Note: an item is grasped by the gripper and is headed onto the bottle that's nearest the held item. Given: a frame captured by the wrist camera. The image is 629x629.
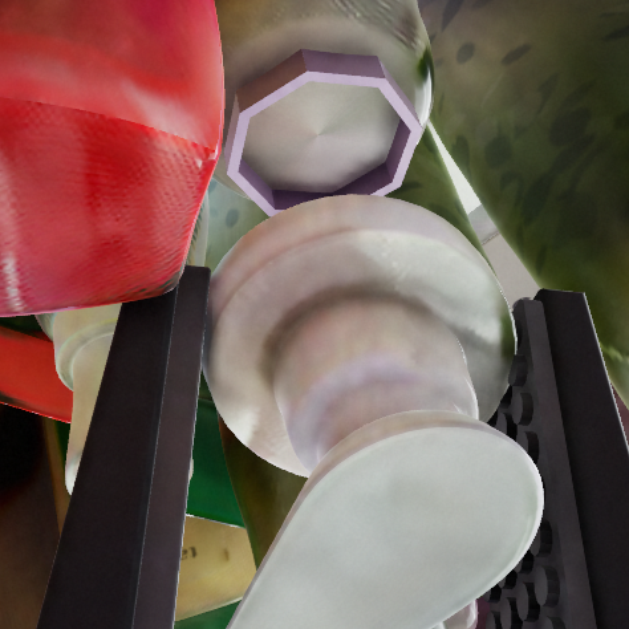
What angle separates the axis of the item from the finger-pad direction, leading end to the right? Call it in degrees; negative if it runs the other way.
-4
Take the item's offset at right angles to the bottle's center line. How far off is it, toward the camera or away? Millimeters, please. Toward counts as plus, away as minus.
+3.5 mm
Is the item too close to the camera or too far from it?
Too close
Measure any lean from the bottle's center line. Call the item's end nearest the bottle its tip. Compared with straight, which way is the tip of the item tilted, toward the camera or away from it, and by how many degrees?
Away from the camera, 14°
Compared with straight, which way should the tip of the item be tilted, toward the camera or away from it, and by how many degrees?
Toward the camera, 14°
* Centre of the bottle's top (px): (324, 152)
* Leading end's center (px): (346, 321)
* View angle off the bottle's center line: 41°
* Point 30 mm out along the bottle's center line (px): (370, 326)
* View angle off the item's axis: 37°
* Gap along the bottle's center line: 31.3 mm
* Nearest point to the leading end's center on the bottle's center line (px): (372, 336)
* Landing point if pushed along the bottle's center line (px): (302, 136)
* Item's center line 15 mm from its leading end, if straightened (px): (375, 446)
